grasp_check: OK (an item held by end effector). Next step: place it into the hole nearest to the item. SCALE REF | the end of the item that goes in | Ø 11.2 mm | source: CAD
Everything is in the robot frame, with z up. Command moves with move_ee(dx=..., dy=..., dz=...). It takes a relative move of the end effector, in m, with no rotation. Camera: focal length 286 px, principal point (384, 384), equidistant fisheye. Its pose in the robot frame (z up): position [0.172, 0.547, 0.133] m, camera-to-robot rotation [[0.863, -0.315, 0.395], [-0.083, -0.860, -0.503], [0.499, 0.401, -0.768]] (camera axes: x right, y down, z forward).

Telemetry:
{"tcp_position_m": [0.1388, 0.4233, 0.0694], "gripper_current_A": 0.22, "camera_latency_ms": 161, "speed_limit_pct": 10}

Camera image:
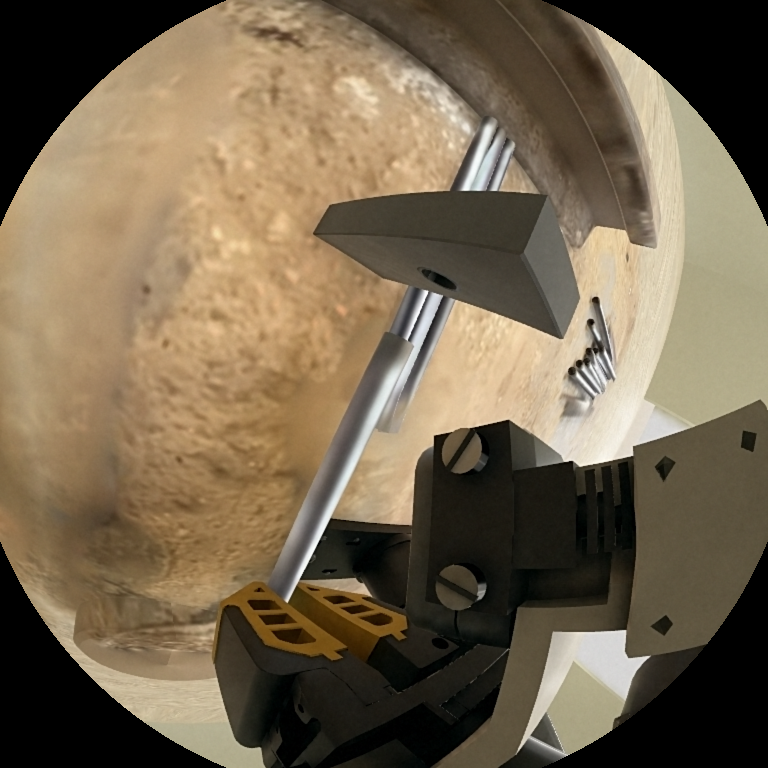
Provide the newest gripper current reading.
0.22 A
